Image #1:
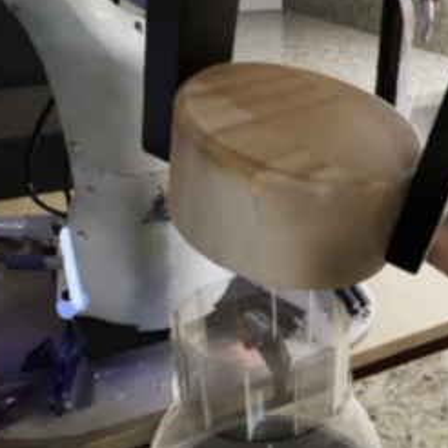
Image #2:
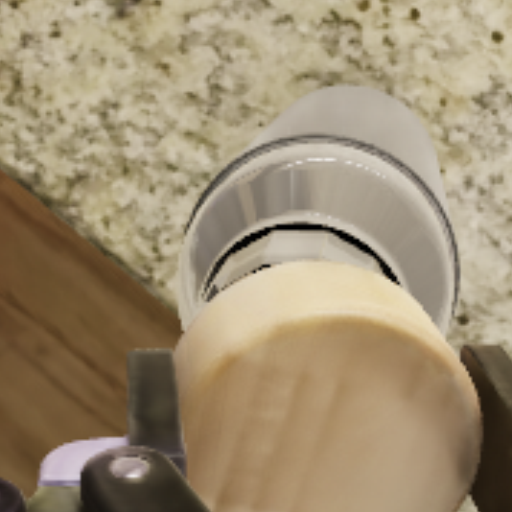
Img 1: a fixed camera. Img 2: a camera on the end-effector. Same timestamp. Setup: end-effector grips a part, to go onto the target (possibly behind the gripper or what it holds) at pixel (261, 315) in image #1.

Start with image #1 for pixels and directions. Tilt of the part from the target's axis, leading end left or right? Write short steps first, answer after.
Leading end at (284,216)
20 mm back along its center line: (304,130)
If it were straight, that would be at (283,122)
The difference has a component of 20.4 px right
At about 5.11 px/mm, that's 20.4 / 5.11 = 4.0 mm
Its tail end leans asin(4.0 / 20) = 12° that way, so its leading end points left
So: Left
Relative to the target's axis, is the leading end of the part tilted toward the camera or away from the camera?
Away
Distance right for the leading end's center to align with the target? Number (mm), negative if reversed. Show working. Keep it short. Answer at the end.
Leading end at (284,216), target at (261,315)
Gap along the axis ≈ 25.6 mm
Pushed straight on, it lands at (285,315)
Its miss has a component of 24.0 px right
Scale that way ≈ 4.15 px/mm
Offset = 24.0 / 4.15 = 5.8 mm
So: -5.8
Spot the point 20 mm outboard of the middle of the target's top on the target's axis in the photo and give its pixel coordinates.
(258,240)
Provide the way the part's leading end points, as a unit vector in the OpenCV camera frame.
[-0.24, 0.69, 0.68]
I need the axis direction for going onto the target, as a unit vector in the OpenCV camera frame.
[-0.03, 0.81, 0.58]
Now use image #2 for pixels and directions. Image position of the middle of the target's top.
(292,358)
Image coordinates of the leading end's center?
(307,396)
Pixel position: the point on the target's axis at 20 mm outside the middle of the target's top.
(280,395)
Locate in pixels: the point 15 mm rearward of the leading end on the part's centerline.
(322,437)
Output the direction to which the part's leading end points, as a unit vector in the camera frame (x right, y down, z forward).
[0.02, -0.41, 0.91]
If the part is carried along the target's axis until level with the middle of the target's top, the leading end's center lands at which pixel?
(319,348)
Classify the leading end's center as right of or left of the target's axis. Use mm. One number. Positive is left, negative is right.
-4.6
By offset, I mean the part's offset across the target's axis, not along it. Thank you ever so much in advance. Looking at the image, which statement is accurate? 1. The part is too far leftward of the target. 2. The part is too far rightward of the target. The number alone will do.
2
